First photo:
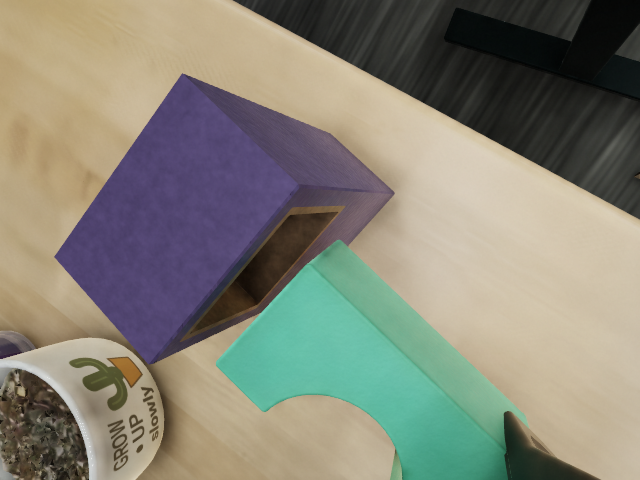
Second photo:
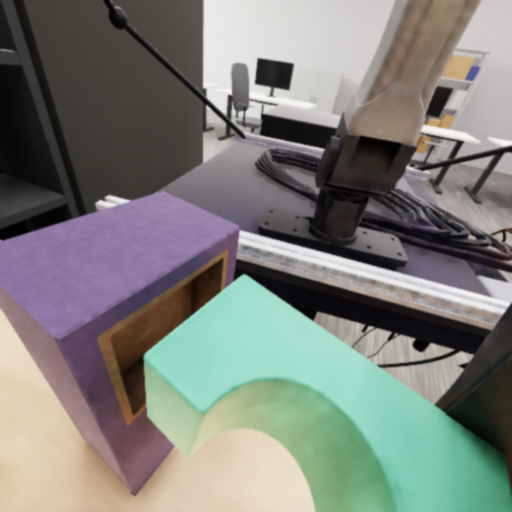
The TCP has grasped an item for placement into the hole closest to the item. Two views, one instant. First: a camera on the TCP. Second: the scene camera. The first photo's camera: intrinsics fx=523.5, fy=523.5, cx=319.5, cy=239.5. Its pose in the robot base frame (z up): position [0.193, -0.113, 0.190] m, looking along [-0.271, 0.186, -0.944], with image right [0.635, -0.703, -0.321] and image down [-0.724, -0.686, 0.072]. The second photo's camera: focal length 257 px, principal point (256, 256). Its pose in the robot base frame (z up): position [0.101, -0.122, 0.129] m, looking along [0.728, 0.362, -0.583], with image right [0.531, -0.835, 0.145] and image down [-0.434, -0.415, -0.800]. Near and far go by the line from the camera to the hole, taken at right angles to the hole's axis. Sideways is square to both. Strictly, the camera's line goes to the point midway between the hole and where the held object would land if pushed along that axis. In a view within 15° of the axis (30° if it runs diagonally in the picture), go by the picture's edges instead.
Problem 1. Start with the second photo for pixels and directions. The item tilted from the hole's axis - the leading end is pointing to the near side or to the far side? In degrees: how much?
near side, 5.8°
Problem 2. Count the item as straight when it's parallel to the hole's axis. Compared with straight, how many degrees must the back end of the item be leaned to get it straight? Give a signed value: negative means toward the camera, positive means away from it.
-5.8°
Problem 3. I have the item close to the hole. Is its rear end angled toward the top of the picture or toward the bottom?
Bottom
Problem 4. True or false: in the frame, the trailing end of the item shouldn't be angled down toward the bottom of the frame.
True
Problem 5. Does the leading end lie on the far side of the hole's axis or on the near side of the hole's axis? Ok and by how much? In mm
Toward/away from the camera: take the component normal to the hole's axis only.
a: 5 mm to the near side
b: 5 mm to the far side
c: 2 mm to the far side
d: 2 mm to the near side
a
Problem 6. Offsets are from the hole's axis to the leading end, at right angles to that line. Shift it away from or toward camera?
Away
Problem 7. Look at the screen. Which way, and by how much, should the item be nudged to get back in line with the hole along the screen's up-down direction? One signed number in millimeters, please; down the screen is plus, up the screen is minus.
+1 mm
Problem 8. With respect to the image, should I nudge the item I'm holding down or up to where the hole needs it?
down
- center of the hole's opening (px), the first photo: (271, 267)
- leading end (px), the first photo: (281, 295)
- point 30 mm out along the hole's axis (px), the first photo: (346, 343)
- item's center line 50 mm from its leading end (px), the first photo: (415, 426)
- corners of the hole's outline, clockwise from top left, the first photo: (289, 214), (339, 211), (257, 304), (189, 334)
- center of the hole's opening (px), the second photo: (180, 333)
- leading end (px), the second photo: (195, 342)
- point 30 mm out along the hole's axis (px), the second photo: (255, 388)
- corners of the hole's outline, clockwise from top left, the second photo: (109, 337), (223, 257), (216, 331), (133, 416)
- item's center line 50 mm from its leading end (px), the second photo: (344, 470)
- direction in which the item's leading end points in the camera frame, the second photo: [-0.80, -0.52, 0.30]
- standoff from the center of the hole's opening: 9 mm
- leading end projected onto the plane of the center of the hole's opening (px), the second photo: (175, 327)
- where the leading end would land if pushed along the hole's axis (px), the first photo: (260, 273)
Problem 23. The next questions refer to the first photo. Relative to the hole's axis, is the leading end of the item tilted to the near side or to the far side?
near side
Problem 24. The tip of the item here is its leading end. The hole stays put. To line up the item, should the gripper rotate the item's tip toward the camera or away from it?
Rotate the tip 7.2° away from the camera.
